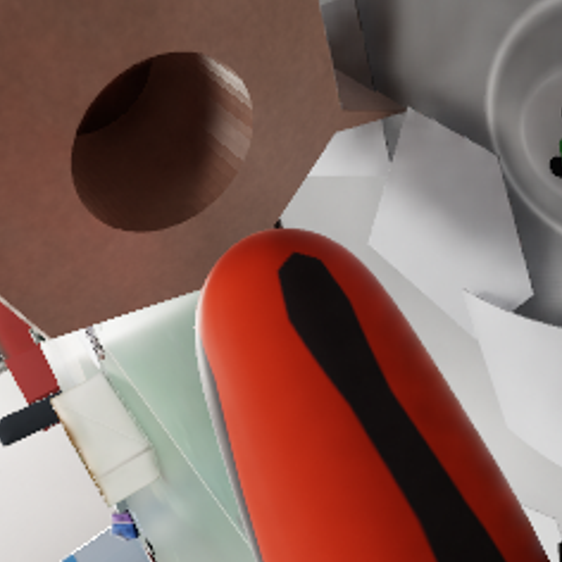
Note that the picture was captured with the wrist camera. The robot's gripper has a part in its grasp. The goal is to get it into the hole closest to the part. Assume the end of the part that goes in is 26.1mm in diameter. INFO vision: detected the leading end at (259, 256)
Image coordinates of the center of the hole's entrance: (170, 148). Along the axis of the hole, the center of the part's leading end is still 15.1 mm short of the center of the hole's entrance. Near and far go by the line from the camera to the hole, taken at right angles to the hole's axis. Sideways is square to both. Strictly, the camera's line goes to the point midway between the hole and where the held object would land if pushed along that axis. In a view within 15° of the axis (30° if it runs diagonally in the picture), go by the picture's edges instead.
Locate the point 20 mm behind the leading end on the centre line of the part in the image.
(318, 381)
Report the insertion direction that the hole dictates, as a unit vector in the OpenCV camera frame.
[-0.65, -0.54, 0.54]
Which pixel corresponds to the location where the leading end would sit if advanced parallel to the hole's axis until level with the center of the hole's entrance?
(200, 200)
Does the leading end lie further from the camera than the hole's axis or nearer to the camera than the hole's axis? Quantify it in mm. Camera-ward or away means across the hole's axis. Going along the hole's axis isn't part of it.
11 mm further
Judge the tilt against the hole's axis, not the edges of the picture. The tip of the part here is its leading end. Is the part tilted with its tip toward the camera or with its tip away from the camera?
It's tilted 2° with its tip away from the camera.
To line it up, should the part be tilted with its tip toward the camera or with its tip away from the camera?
Tilt it 2° with its tip toward the camera.
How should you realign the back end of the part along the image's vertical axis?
Tilt it up
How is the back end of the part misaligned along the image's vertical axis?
Tilted down
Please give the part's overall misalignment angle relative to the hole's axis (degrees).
17
